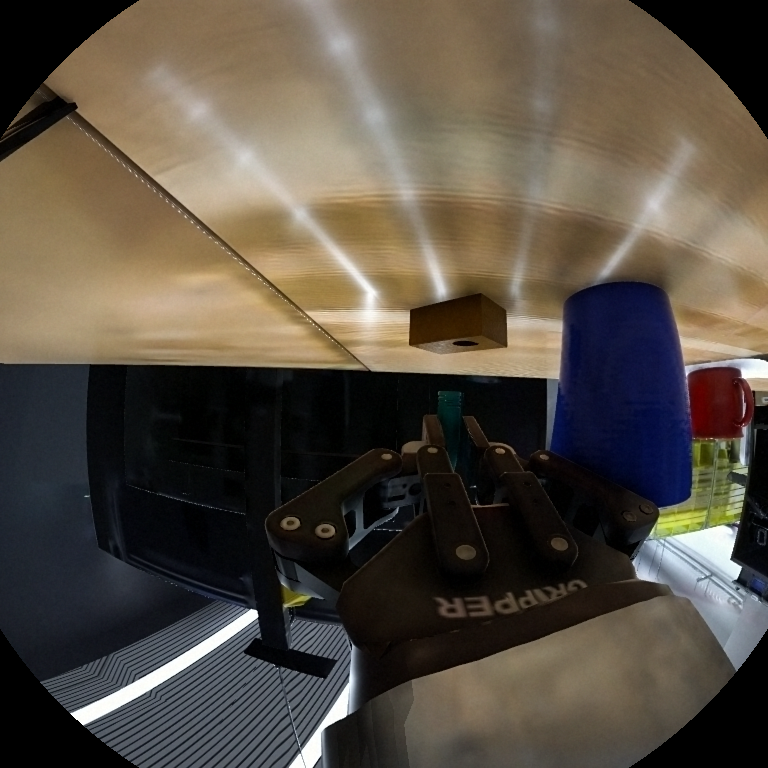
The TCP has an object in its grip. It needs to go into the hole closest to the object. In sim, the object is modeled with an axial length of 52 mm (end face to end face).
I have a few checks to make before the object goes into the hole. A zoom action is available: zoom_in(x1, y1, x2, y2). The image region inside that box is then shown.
zoom_in(330, 320, 510, 500)
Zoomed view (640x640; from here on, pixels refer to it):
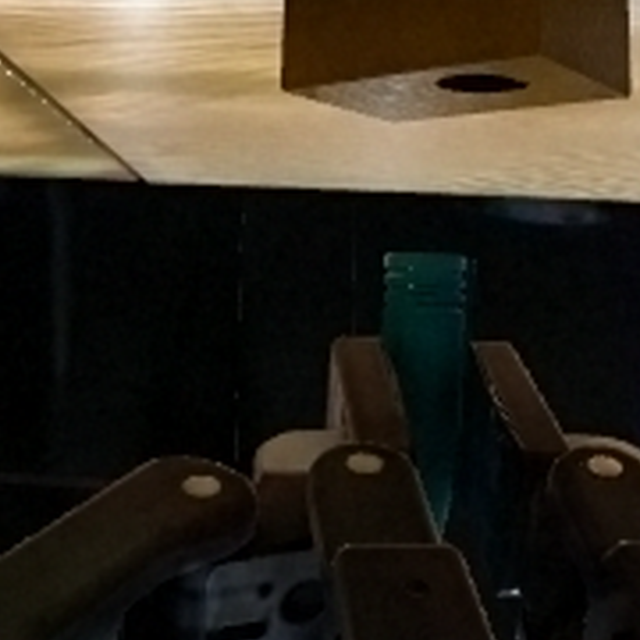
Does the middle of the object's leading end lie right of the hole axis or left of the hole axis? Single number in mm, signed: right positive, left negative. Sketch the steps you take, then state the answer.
Leading end at [430, 253], hole at [482, 84]
Gap along the axis ≈ 25.8 mm
Pushed straight in, it lands at [434, 83]
Its miss has a component of 48.4 px left
Scale that way ≈ 6.55 px/mm
Offset = 48.4 / 6.55 = 7.4 mm
So: -7.4
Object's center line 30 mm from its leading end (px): [419, 453]
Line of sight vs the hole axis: 77°
